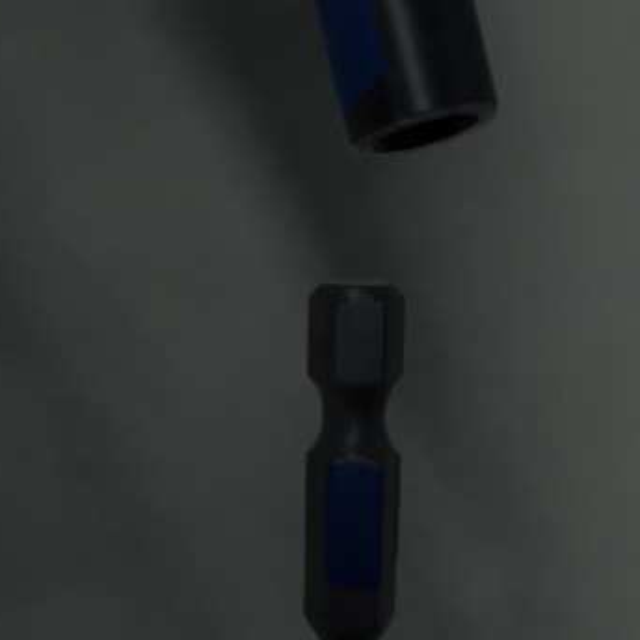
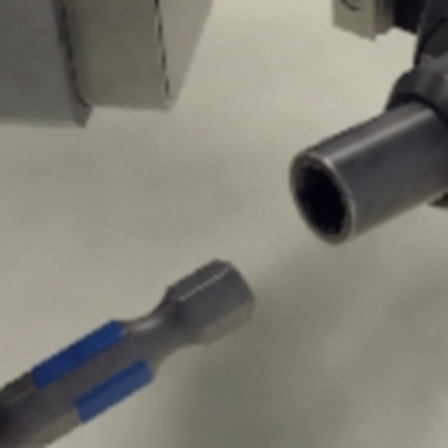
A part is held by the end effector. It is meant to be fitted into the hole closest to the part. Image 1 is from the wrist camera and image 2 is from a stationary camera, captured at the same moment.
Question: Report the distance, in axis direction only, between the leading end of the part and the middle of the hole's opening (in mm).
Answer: 7.6
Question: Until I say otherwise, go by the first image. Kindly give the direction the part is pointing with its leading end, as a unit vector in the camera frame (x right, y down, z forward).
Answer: [0.01, -0.96, -0.27]
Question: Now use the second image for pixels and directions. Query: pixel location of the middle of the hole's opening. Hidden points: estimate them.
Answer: (320, 200)
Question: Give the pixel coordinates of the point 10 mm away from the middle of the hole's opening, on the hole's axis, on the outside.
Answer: (241, 238)
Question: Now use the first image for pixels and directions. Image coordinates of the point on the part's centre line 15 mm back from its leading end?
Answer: (352, 483)
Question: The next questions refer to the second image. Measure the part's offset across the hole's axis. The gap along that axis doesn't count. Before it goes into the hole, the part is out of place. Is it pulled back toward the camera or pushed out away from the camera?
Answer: Pushed out
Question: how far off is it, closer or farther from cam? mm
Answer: farther, 8.7 mm
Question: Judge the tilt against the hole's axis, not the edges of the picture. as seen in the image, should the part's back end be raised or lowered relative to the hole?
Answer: it should be raised.
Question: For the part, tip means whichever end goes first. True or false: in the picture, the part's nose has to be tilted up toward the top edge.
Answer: False
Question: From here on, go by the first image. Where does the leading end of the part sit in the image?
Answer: (357, 282)
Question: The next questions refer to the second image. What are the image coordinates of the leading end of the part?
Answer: (242, 283)
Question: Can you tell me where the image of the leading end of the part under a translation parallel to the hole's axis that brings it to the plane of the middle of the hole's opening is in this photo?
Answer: (299, 254)
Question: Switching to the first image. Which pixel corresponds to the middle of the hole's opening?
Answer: (424, 133)
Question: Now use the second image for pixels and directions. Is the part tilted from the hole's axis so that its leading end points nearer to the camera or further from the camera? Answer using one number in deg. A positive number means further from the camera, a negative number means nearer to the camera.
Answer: -18
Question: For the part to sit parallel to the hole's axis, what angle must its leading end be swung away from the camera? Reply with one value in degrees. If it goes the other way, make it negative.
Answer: 18
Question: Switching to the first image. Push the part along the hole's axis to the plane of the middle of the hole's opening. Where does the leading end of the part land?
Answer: (332, 178)
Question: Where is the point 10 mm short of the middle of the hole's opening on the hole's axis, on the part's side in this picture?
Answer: (459, 281)
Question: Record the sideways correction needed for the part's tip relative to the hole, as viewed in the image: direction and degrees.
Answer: Left, 16°
